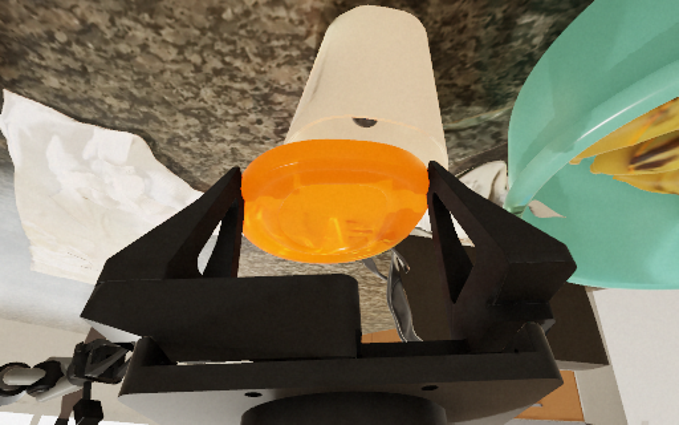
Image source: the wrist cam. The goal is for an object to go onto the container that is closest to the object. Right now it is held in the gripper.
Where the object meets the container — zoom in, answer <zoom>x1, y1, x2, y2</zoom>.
<zoom>190, 0, 550, 360</zoom>
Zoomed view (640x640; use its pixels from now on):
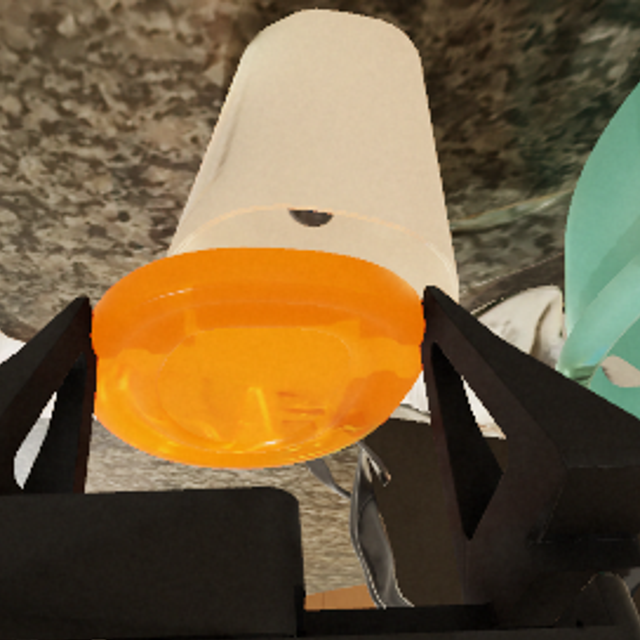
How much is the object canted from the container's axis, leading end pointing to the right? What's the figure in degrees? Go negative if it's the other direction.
-7
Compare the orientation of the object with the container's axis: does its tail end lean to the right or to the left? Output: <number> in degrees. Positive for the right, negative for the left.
+7
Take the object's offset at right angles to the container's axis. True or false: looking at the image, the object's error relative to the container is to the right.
False
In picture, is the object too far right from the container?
No
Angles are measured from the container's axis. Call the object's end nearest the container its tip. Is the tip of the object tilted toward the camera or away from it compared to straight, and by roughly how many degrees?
Toward the camera, 4°
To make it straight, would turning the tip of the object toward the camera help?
No
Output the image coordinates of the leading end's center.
(246, 374)
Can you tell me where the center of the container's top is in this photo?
(290, 343)
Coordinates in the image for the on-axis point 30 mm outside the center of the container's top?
(283, 427)
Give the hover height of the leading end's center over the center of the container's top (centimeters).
1.1
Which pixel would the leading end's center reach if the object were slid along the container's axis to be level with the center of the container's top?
(250, 346)
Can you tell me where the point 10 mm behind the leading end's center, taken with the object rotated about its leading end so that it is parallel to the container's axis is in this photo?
(243, 402)
